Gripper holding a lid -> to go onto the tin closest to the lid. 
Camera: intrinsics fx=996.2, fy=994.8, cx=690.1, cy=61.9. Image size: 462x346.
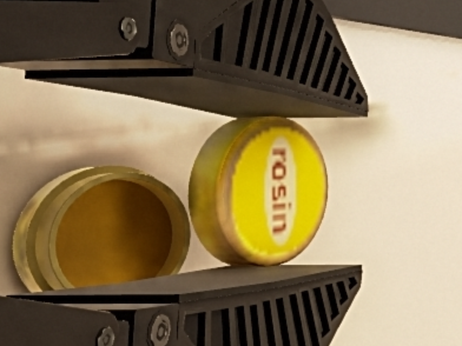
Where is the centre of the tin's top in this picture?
(123, 239)
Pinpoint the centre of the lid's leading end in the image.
(248, 191)
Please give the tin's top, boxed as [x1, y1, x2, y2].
[48, 171, 191, 308]
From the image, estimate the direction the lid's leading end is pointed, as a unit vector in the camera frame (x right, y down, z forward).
[-0.94, 0.06, 0.35]
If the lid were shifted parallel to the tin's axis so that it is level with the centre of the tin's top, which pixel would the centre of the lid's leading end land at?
(205, 193)
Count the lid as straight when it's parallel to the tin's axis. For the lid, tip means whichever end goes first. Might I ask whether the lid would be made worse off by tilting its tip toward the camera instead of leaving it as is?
Yes
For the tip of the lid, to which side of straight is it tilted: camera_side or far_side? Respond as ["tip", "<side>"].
["tip", "camera_side"]
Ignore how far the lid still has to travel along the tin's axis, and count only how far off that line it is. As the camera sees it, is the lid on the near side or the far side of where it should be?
the far side
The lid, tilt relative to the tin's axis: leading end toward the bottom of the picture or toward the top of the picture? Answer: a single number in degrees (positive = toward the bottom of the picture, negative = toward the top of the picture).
-1
